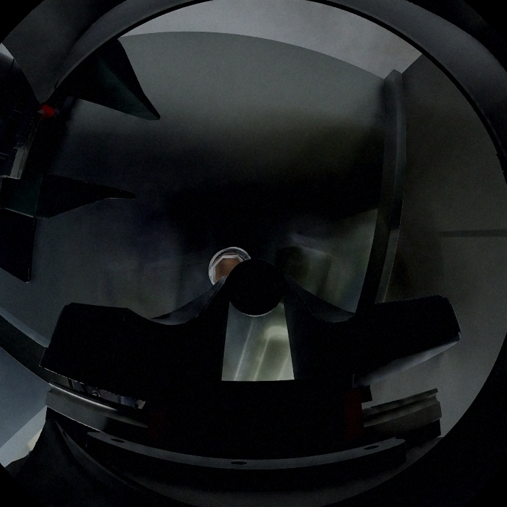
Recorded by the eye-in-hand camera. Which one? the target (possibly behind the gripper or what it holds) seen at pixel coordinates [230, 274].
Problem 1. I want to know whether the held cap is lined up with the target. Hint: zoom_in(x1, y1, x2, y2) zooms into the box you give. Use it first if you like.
zoom_in(190, 210, 320, 340)
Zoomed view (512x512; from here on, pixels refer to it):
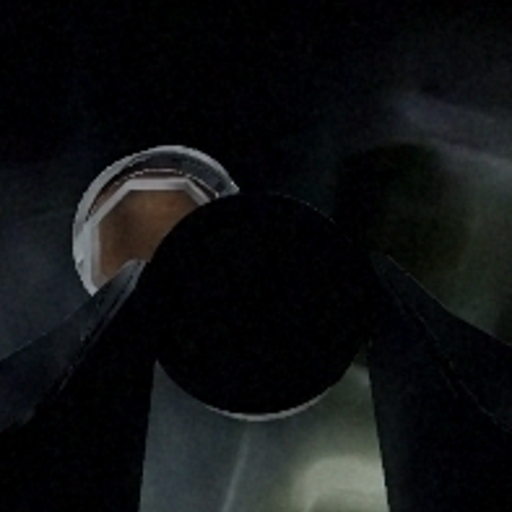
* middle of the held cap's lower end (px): (257, 317)
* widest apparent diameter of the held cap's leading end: 206 px
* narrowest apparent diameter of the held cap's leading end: 202 px
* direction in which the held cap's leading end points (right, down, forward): [0.04, 0.31, 0.95]
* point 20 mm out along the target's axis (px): (152, 271)
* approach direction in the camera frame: [-0.06, -0.05, 1.00]

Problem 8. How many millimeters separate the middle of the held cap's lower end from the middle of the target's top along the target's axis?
Hard to tell when looking along the axis: roughly 15 to 34 mm. A look from the side would settle it.
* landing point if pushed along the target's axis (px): (251, 297)
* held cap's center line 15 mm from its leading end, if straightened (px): (264, 336)

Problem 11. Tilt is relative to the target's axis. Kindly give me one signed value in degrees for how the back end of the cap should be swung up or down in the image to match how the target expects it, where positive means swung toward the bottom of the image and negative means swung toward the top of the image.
+20°

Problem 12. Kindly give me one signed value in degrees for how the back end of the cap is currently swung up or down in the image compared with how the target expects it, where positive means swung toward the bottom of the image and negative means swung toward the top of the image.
-20°

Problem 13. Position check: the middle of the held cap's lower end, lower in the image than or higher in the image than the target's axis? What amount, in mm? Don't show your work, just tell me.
lower, 8 mm

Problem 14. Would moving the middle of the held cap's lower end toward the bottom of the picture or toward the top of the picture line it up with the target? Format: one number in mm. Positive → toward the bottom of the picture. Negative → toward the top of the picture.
-8

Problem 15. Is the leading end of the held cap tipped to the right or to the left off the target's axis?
right
